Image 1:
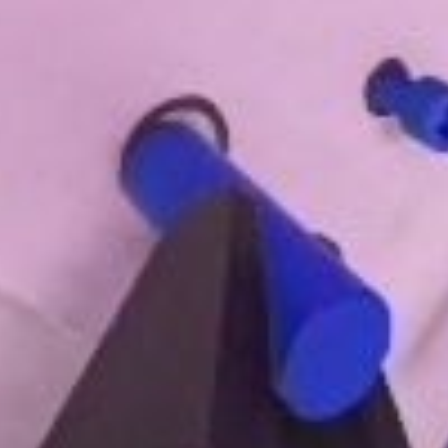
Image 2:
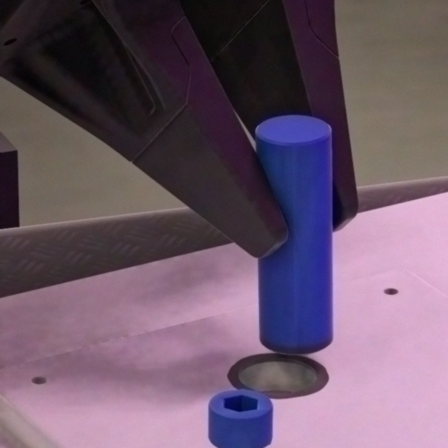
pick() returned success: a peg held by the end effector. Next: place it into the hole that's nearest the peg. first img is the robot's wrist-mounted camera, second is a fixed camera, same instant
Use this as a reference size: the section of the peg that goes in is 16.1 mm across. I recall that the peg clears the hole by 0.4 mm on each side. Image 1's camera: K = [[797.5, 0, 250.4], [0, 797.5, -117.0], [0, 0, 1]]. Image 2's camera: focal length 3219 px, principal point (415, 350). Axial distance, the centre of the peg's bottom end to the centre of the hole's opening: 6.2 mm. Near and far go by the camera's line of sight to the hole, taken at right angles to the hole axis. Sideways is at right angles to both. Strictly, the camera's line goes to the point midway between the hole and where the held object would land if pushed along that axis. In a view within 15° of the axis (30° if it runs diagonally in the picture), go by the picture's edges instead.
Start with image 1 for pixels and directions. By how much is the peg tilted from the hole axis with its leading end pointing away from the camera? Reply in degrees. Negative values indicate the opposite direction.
-1

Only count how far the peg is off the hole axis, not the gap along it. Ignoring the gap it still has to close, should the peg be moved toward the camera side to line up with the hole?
No

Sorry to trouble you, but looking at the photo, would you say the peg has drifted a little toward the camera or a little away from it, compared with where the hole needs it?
toward

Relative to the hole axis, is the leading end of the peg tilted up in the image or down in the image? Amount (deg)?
Up, 1 degree
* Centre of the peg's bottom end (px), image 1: (161, 163)
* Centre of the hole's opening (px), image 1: (176, 155)
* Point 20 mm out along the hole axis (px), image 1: (231, 208)
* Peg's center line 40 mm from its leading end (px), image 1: (294, 306)
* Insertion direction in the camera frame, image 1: [-0.51, -0.13, 0.85]
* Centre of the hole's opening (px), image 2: (277, 375)
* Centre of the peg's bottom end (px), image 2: (296, 339)
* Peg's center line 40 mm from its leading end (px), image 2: (294, 170)
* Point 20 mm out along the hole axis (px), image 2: (278, 292)
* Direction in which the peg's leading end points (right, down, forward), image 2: [-0.01, 0.89, 0.45]
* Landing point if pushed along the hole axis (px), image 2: (295, 365)
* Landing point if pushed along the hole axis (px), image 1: (146, 148)
